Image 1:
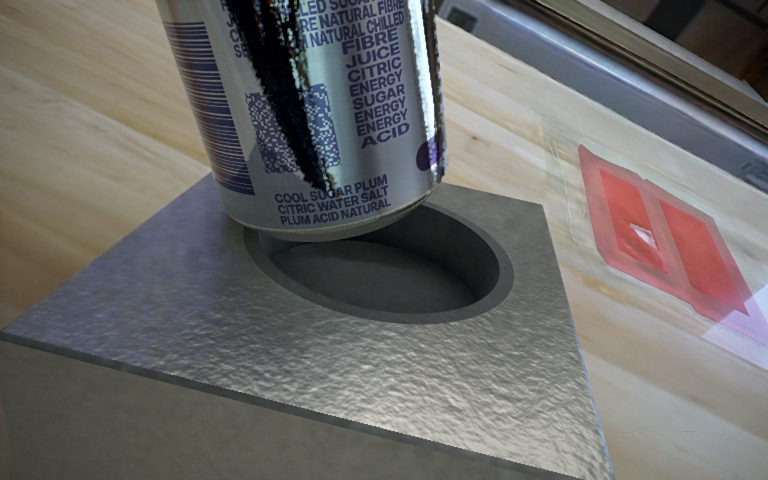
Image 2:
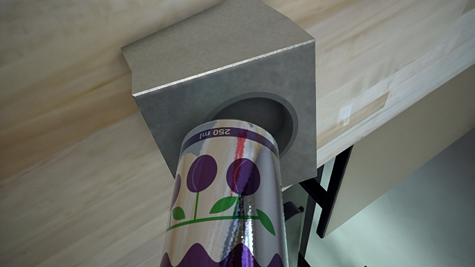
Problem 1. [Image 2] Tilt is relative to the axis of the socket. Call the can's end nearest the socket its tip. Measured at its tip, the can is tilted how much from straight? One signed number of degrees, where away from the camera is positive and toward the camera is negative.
-4.0°
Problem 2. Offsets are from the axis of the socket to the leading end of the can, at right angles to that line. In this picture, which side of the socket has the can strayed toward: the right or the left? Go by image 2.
It has strayed toward the left.
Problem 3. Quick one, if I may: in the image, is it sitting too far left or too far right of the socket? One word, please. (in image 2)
left
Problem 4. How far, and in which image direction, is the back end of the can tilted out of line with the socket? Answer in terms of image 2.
18.4° to the left
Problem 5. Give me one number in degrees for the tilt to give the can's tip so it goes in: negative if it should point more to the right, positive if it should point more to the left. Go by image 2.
+18.4°
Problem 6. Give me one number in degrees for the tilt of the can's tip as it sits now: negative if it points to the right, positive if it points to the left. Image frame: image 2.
-18.4°
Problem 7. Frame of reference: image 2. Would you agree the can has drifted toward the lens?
Yes
